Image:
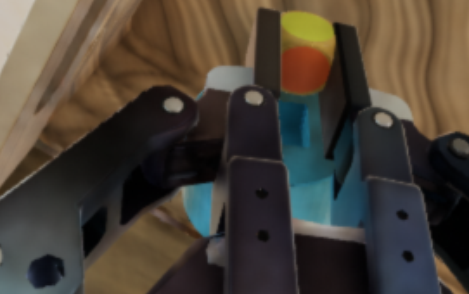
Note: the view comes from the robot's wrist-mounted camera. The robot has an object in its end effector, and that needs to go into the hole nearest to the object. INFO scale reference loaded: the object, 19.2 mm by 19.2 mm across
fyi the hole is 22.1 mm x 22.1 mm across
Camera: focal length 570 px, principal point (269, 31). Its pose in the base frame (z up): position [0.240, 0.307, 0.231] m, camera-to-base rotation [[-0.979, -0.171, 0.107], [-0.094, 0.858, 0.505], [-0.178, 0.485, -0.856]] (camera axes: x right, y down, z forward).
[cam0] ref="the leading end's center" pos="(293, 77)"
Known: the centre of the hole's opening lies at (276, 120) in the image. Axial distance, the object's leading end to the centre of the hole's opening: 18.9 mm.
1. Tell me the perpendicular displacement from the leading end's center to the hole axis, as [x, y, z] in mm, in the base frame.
[2.5, -0.1, -0.3]
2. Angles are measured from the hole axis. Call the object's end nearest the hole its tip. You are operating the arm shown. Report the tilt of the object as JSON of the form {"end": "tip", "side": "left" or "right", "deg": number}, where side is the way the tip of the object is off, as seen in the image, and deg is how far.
{"end": "tip", "side": "left", "deg": 3}
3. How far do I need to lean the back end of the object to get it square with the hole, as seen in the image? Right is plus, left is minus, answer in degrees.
-3°
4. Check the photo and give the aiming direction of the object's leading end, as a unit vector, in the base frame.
[0.11, 0.99, 0.02]
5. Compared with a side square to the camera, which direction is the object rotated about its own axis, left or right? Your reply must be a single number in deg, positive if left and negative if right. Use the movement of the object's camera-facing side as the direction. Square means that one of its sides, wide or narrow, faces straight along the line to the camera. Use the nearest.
-11
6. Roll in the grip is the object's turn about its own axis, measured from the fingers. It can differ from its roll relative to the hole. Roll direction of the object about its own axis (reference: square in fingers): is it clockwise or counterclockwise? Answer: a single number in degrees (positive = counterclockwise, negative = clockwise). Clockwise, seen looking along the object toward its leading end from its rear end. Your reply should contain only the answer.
0
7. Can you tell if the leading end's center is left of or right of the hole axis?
Right
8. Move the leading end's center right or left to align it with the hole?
Left
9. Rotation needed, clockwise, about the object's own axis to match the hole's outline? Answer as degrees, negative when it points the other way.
1
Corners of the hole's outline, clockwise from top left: (245, 96), (307, 104), (310, 147), (241, 139)
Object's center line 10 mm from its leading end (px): (300, 51)
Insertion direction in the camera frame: [-0.15, 0.85, 0.51]
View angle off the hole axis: 51°
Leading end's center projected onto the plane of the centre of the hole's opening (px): (283, 123)
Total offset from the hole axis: 3 mm
